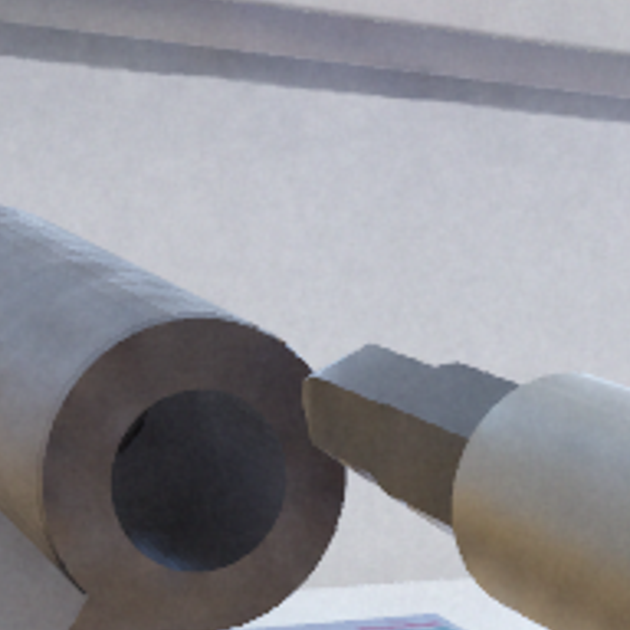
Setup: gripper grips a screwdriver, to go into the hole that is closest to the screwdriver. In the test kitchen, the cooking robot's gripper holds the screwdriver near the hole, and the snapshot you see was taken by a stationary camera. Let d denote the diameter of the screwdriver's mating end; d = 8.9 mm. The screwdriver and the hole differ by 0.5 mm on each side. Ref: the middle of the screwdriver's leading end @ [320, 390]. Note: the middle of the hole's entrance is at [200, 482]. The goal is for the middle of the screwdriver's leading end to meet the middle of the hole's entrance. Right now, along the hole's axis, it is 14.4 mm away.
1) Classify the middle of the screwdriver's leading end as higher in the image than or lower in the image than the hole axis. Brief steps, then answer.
Leading end at [320, 390], hole at [200, 482]
Gap along the axis ≈ 14.4 mm
Pushed straight in, it lands at [212, 332]
Its miss has a component of 147.5 px toward the top of the picture
Scale that way ≈ 19.18 px/mm
Offset = 147.5 / 19.18 = 7.7 mm
Answer: higher

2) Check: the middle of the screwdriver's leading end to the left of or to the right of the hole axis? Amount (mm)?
1.3 mm right

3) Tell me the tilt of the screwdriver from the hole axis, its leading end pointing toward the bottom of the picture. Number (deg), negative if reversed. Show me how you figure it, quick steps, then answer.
Leading end at [320, 390]
20 mm back along its center line: [535, 486]
If it were straight, that would be at [527, 501]
The difference has a component of 13.5 px toward the top of the picture
At about 26.3 px/mm, that's 13.5 / 26.3 = 0.5 mm
Its tail end leans asin(0.5 / 20) = 1° that way, so its leading end points toward the bottom of the picture
Answer: 1

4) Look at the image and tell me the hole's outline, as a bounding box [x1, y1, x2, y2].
[110, 389, 286, 572]

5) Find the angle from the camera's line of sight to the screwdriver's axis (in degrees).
26
